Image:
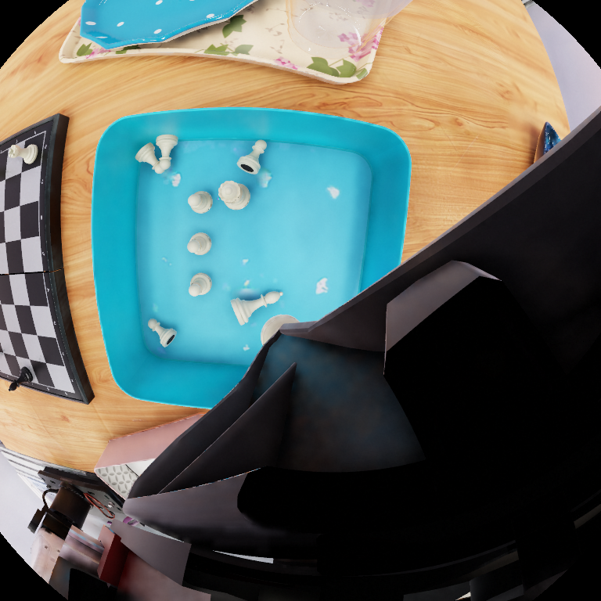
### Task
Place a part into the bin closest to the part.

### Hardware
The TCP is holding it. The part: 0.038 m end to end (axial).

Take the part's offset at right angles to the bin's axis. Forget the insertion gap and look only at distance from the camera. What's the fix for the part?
Move it toward the camera.

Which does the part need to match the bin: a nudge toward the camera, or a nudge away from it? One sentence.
It needs a nudge toward the camera.

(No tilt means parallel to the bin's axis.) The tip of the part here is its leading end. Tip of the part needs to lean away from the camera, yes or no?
No

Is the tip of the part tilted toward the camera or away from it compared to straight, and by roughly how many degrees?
Away from the camera, 10°

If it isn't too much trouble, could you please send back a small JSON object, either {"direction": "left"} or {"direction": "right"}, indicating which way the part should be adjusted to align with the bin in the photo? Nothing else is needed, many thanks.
{"direction": "left"}

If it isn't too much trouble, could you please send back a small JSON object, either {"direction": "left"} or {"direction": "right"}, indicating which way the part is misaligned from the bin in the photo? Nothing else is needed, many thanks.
{"direction": "right"}

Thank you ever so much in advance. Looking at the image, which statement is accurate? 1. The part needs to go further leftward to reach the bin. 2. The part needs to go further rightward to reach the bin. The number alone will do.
1
